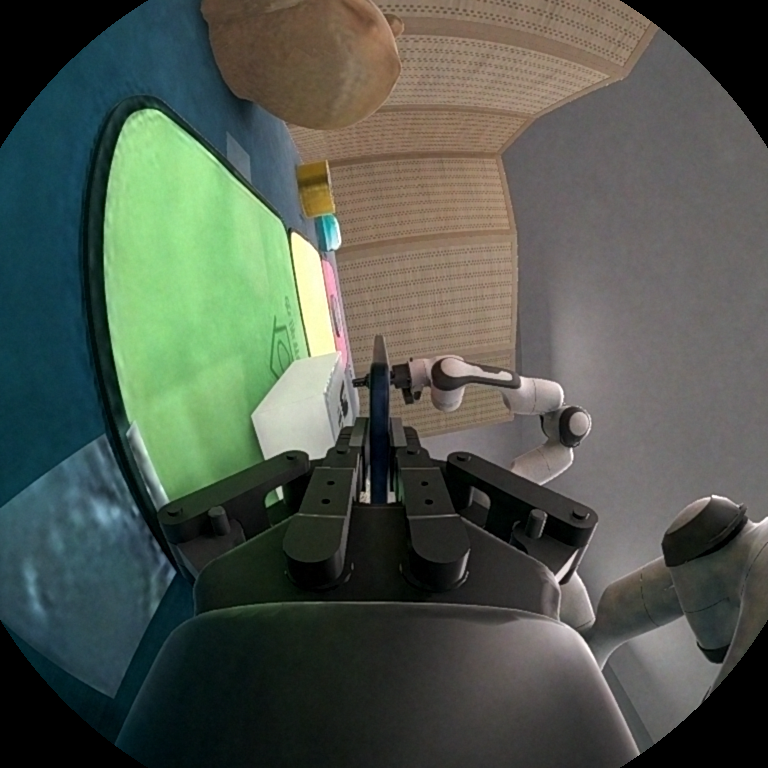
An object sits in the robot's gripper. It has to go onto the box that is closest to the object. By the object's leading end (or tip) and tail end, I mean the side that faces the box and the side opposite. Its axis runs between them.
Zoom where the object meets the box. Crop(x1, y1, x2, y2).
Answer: crop(200, 300, 500, 600)
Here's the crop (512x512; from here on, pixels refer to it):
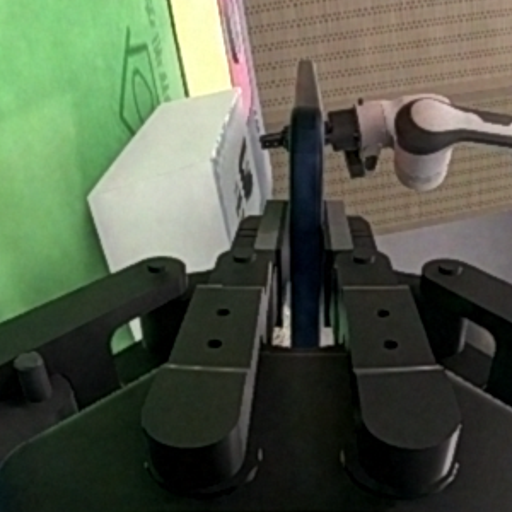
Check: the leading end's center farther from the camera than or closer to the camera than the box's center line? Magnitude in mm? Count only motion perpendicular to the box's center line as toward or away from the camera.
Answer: Hard to tell from this view: probably between 11.0 mm closer and 16.0 mm farther. I'd look again from closer, or from another side.
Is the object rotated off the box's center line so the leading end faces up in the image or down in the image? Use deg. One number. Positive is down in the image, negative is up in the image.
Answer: -10
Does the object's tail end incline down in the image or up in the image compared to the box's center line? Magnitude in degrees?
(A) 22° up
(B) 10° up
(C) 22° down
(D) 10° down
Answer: D
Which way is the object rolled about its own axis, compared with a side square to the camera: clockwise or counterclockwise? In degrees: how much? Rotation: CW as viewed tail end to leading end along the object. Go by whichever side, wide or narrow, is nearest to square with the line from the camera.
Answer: Counterclockwise, 18°
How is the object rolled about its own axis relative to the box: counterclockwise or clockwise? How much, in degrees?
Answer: Clockwise, 2°
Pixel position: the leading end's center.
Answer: (294,174)
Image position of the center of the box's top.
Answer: (244,182)
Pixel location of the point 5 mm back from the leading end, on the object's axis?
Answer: (306,174)
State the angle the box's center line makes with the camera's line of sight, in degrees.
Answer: 83°
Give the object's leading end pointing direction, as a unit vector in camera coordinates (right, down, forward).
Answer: [-1.00, -0.01, -0.02]
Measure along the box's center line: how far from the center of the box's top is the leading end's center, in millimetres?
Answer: 22.5 mm
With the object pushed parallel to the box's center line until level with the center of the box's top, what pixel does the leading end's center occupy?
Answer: (242,182)
